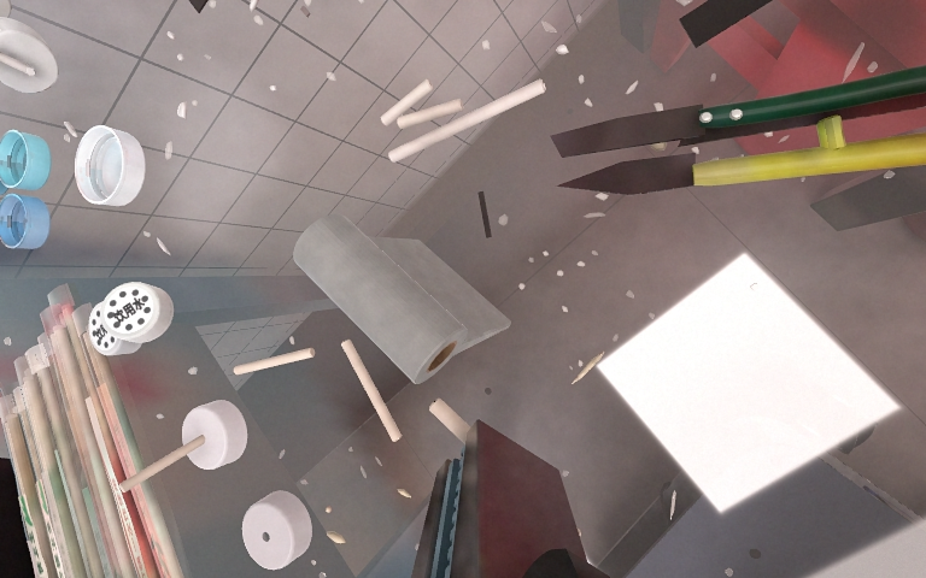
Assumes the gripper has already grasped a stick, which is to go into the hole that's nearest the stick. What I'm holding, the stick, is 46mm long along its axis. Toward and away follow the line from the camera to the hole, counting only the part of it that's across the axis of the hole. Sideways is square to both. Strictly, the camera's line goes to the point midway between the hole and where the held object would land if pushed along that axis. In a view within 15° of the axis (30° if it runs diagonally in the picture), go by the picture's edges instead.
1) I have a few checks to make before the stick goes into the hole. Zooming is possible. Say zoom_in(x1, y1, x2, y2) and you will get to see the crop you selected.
zoom_in(360, 310, 490, 440)
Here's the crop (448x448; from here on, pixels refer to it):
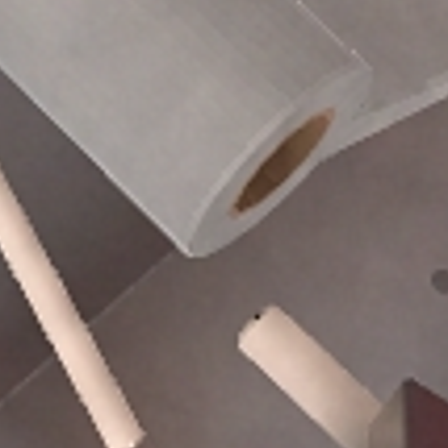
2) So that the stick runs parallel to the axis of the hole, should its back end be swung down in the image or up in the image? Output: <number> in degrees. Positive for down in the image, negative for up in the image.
2
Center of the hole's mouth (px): (283, 163)
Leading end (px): (254, 322)
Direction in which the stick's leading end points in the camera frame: [-0.73, -0.61, 0.30]
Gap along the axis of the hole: 7 mm
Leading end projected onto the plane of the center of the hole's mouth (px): (193, 262)
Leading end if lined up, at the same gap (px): (344, 222)
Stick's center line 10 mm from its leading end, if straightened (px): (349, 418)
